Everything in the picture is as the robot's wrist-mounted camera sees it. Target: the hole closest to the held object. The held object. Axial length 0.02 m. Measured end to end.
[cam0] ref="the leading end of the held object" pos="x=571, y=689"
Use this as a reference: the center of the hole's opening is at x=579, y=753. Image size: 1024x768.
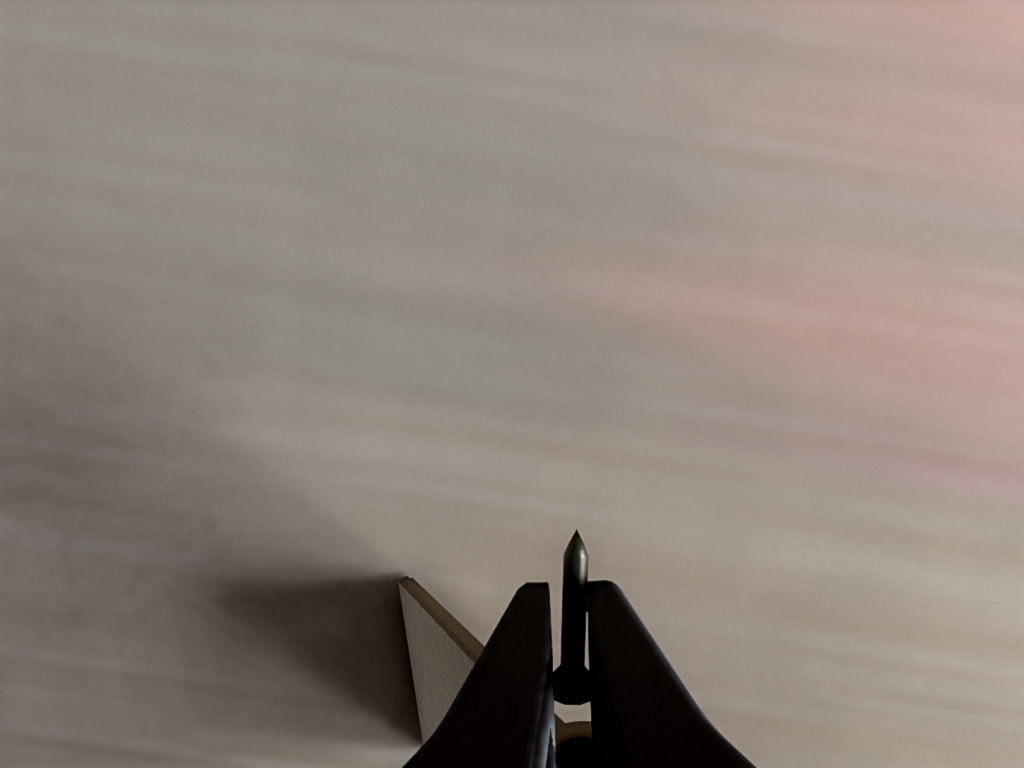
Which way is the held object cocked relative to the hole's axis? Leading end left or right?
left
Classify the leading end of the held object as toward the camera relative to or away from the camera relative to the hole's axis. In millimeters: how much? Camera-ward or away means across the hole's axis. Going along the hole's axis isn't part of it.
toward, 1.8 mm
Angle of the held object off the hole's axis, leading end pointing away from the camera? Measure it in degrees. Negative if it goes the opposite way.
1.2
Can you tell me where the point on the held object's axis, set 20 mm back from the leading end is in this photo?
x=576, y=529
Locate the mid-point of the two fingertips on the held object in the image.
x=569, y=624
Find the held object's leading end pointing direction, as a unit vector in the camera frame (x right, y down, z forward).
[-0.01, 0.95, 0.30]
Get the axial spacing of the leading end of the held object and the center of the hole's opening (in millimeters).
10.0 mm
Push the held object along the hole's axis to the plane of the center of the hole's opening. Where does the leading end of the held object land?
x=579, y=763
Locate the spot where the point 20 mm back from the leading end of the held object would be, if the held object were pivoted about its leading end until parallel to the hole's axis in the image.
x=555, y=528
